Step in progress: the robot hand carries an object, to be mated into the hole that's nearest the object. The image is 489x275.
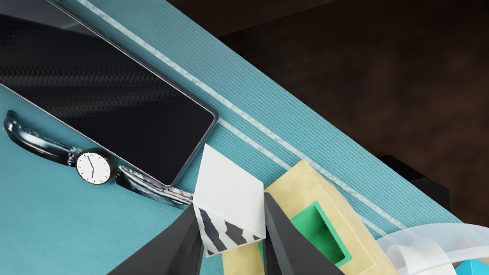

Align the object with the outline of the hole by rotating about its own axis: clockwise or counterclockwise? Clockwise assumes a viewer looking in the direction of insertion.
counterclockwise
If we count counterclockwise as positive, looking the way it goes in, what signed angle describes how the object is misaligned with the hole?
-16°
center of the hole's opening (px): (296,249)
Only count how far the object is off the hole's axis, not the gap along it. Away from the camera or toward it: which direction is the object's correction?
Toward the camera.
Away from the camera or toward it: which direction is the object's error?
Away from the camera.
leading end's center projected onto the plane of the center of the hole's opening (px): (270,237)
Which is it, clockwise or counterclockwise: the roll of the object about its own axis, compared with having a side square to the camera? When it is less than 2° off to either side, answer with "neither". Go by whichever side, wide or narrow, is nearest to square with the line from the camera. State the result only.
counterclockwise
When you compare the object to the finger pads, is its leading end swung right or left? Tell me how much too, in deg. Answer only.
46° right
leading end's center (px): (235,220)
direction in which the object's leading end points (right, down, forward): [0.68, 0.54, 0.50]
